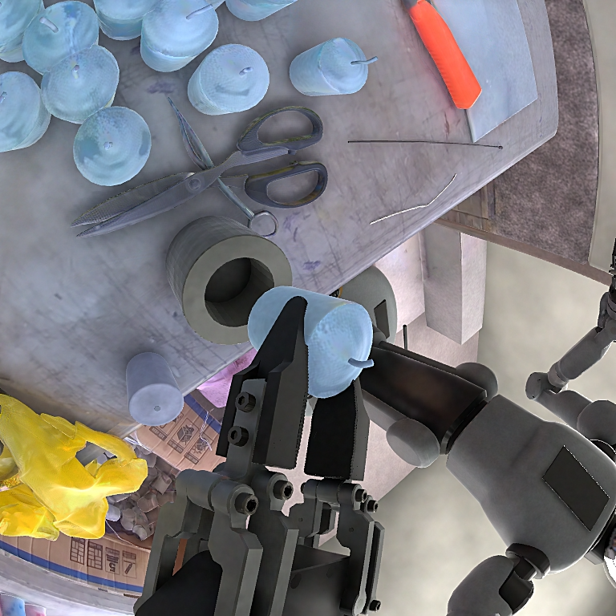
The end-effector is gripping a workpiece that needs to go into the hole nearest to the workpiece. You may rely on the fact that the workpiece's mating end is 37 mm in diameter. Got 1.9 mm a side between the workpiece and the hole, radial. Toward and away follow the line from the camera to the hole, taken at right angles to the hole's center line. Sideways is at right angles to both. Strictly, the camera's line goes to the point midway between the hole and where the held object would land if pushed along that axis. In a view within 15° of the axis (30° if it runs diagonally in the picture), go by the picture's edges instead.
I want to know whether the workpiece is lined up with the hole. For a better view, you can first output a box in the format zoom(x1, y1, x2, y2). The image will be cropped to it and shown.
zoom(190, 130, 460, 400)
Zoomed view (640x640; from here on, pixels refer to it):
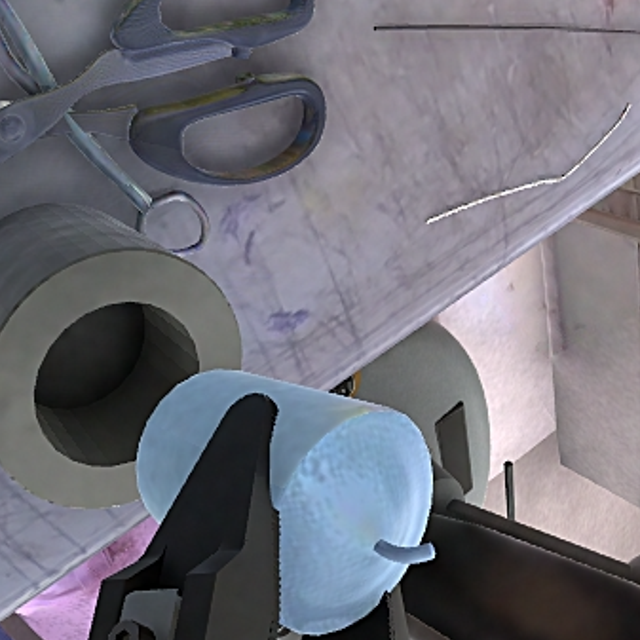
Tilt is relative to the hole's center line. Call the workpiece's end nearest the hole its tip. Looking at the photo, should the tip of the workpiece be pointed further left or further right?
It should be pointed further right.
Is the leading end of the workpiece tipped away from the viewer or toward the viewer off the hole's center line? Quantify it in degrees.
2 deg away
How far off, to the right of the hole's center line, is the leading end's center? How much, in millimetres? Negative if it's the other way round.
+3.7
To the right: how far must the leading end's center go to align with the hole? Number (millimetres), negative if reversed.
-3.7
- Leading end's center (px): [207, 452]
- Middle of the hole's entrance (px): [119, 387]
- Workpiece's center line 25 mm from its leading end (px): [292, 494]
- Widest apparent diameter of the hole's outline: 179 px
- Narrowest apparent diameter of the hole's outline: 151 px
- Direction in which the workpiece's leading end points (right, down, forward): [-0.64, -0.26, 0.72]
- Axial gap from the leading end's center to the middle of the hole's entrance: 36.2 mm
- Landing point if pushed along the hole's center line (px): [135, 379]
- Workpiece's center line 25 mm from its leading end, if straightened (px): [275, 519]
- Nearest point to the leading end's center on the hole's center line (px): [189, 461]
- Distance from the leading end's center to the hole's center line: 4.0 mm
